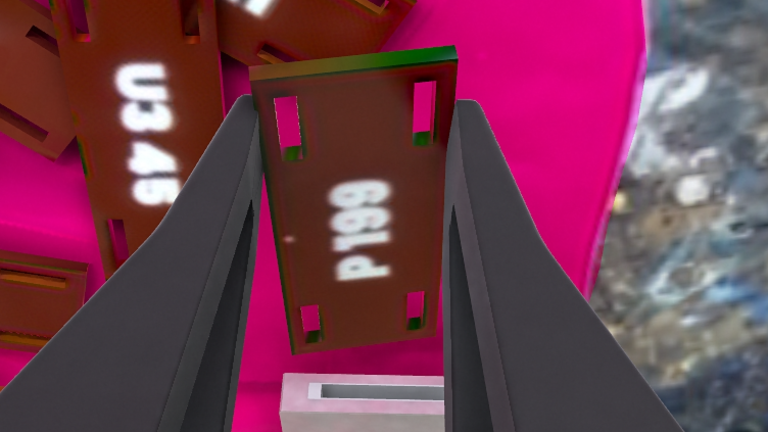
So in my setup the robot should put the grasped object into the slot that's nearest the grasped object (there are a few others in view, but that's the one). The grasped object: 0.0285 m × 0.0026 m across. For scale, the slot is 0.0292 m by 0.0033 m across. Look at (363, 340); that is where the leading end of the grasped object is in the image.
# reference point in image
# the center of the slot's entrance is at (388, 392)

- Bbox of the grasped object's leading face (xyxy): [290, 324, 435, 355]
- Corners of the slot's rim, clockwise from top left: (321, 384), (456, 387), (456, 400), (320, 397)
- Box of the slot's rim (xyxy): [320, 384, 456, 400]
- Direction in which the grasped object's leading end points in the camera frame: [0.00, 0.62, 0.78]
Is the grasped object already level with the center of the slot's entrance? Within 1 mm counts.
No
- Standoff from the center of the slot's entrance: 24.6 mm
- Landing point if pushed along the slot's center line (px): (365, 400)
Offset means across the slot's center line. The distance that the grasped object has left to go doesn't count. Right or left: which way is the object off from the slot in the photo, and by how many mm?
Left, 4.9 mm
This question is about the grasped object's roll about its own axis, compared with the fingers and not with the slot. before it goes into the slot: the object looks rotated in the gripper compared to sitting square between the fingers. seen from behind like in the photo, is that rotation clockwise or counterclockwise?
counterclockwise
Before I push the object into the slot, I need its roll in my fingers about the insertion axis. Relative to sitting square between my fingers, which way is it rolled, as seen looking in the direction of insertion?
Counterclockwise
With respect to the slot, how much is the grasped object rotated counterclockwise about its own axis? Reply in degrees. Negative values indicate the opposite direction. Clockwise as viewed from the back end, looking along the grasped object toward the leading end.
10
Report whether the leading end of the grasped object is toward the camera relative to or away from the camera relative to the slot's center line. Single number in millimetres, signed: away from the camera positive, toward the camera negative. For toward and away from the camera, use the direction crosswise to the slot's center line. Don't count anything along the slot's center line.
-1.9
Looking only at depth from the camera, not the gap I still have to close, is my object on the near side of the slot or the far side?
It's on the near side.
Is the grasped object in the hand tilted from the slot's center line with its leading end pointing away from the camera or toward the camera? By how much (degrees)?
4 degrees away
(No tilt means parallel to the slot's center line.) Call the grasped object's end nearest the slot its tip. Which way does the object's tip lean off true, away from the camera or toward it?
Away
